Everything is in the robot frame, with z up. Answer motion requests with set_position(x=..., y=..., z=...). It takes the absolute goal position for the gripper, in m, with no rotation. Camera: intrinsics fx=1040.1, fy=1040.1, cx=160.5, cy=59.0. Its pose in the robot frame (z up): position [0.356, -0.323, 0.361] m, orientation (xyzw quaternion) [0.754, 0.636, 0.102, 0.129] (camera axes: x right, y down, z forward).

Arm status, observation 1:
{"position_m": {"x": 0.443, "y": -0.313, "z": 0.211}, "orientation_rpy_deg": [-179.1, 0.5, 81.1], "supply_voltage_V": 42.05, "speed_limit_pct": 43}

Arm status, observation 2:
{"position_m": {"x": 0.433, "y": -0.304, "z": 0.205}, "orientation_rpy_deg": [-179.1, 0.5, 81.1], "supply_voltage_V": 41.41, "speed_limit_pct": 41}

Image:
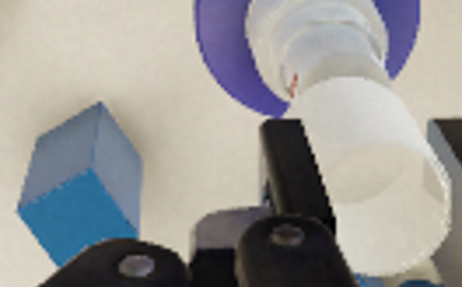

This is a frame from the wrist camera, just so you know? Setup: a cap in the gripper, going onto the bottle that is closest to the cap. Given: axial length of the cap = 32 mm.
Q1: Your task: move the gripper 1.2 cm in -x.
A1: set_position(x=0.421, y=-0.304, z=0.205)
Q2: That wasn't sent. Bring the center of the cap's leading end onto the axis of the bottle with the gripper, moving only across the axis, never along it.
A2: set_position(x=0.426, y=-0.303, z=0.205)
